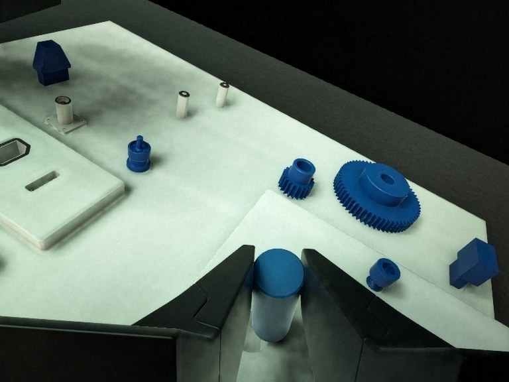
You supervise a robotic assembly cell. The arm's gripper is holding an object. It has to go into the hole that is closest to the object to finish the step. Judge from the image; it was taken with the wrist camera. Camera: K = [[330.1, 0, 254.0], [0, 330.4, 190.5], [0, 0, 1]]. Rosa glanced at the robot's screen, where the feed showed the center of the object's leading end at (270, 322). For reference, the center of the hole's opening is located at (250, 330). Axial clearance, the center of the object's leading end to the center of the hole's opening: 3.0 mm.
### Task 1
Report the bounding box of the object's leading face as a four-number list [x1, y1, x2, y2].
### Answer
[251, 303, 289, 342]
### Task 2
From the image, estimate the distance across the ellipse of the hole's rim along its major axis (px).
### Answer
43
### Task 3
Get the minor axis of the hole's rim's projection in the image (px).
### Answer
38
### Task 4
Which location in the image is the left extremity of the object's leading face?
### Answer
(251, 321)
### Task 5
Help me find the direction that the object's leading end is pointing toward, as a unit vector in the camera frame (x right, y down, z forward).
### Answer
[-0.01, 0.62, 0.79]
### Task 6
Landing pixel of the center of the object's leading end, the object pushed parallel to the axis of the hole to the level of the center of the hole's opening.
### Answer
(268, 325)
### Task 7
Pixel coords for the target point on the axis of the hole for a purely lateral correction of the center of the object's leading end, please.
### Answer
(252, 327)
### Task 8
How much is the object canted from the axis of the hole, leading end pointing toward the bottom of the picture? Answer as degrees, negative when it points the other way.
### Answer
-7.3
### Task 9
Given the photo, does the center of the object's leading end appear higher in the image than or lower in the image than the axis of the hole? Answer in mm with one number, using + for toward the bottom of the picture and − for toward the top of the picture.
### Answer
-3
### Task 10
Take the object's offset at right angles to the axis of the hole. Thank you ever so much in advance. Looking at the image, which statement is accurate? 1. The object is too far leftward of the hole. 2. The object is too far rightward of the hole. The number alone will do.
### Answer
2
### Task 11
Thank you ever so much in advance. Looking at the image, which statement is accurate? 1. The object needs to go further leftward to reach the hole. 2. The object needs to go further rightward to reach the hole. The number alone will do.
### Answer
1
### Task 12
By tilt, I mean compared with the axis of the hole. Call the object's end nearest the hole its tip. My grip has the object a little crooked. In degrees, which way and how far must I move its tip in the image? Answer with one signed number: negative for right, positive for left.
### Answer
15.3°
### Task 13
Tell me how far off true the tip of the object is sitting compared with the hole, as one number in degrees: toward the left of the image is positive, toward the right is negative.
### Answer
-15.3°
